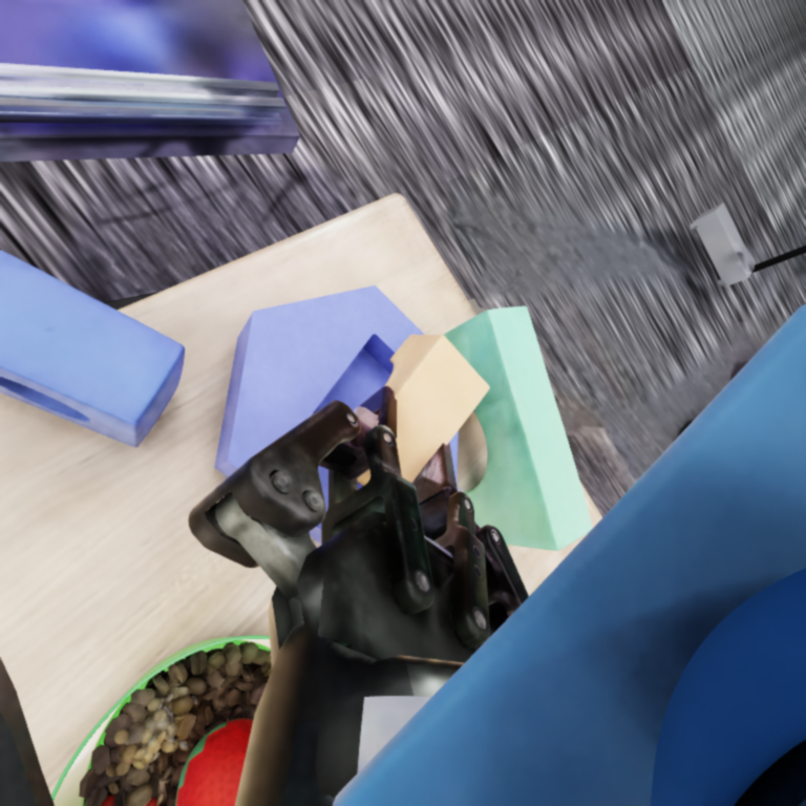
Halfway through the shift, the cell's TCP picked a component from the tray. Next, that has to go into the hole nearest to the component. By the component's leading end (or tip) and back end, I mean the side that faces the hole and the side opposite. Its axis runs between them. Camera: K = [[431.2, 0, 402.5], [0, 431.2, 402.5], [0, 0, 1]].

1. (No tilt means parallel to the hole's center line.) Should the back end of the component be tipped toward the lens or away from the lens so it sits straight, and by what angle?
Away from the lens, 14°
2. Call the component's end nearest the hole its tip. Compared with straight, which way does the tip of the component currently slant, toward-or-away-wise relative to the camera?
Away from the camera
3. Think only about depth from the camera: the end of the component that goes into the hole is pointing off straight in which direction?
Away from the camera
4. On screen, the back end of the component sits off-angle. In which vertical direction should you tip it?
Up
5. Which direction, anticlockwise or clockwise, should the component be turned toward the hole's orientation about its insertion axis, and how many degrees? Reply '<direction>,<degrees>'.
clockwise,2
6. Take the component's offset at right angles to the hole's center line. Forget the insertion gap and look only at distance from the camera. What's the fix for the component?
Move it toward the camera.
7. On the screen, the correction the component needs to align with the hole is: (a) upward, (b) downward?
(a) upward
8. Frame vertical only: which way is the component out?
Toward the bottom
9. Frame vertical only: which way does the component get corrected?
Toward the top
